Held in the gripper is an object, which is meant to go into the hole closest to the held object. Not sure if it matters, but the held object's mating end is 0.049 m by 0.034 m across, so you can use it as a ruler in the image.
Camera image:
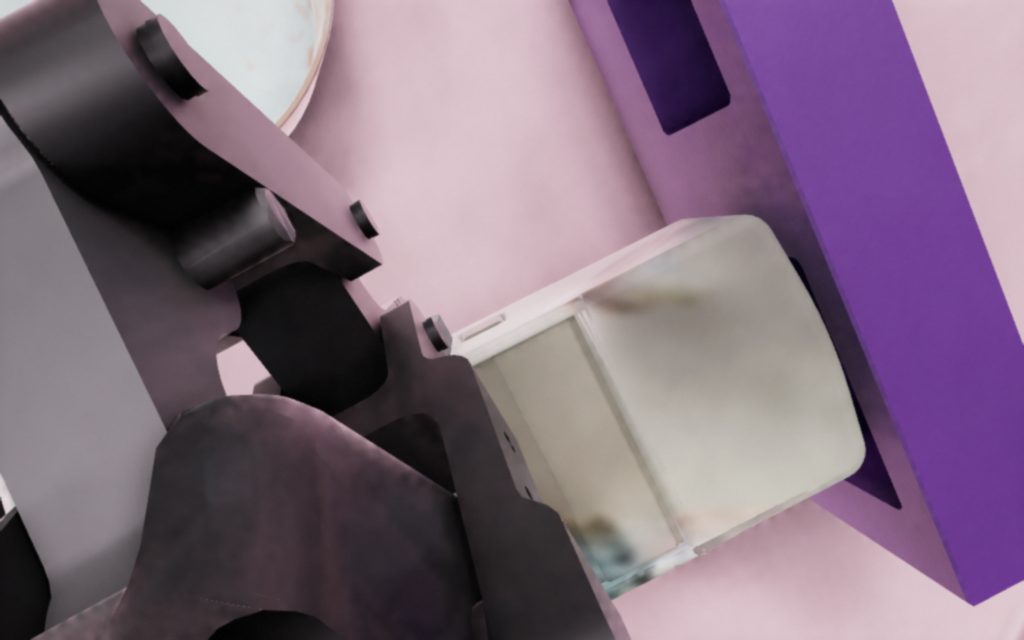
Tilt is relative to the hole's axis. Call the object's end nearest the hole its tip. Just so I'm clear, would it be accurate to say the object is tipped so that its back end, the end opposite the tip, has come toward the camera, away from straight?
No
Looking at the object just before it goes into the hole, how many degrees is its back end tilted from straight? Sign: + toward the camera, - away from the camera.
-2.3°
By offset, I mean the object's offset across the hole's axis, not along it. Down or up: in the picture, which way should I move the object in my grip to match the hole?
down
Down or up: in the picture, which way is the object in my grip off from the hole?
up
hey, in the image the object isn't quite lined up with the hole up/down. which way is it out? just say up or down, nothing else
up
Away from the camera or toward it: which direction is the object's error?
Toward the camera.
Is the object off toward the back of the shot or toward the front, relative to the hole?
Toward the front
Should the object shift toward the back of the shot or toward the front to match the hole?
Toward the back
